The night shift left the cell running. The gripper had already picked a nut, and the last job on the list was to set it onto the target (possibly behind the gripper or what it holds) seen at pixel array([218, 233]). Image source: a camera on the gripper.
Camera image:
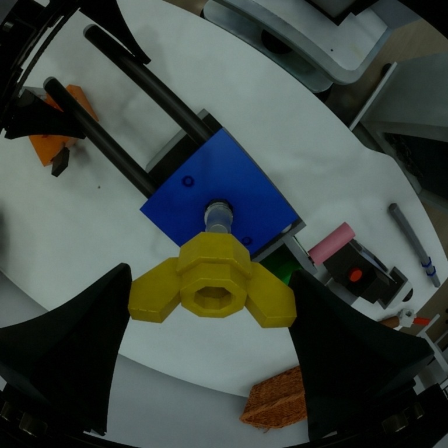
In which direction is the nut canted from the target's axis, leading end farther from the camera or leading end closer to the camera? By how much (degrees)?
Closer, 10°
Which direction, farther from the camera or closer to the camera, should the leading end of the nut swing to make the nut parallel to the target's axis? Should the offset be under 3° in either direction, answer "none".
Farther
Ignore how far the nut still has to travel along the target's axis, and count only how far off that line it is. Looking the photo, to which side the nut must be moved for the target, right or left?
Right
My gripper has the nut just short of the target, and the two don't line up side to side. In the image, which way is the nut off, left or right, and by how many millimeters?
Left, 1.8 mm
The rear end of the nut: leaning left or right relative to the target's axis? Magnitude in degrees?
Right, 1°
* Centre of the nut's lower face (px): (214, 258)
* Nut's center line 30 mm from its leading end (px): (213, 306)
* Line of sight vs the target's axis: 26°
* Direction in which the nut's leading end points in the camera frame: [-0.02, -0.55, 0.83]
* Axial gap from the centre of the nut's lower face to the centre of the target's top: 24.8 mm
